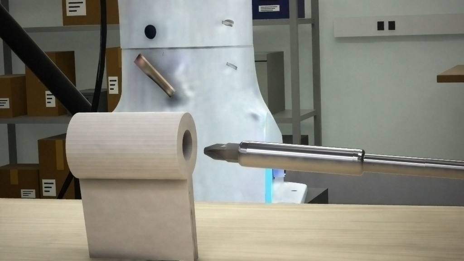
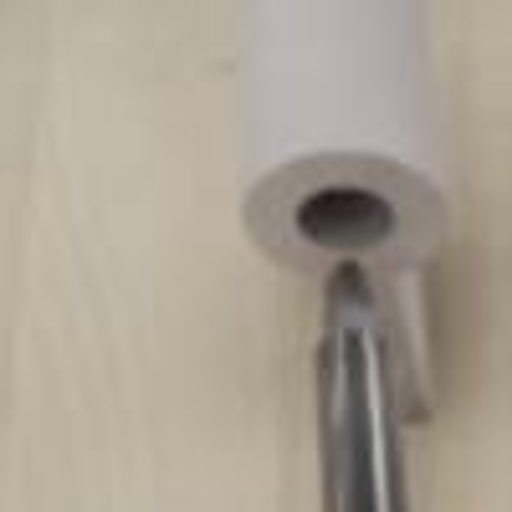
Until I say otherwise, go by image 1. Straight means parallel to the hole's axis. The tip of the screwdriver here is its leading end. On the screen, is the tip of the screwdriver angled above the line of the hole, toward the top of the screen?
Yes
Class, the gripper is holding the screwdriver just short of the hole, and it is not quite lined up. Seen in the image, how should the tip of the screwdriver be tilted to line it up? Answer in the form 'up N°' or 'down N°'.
down 4°
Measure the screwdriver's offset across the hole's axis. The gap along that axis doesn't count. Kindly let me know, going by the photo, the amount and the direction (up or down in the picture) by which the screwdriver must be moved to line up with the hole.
Up, 2.0 mm
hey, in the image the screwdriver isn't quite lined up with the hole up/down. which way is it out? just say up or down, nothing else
down
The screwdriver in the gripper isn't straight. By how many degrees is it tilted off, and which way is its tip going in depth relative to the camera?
2°, tip toward the camera
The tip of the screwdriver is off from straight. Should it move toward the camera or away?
away
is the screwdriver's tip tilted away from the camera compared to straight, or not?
no
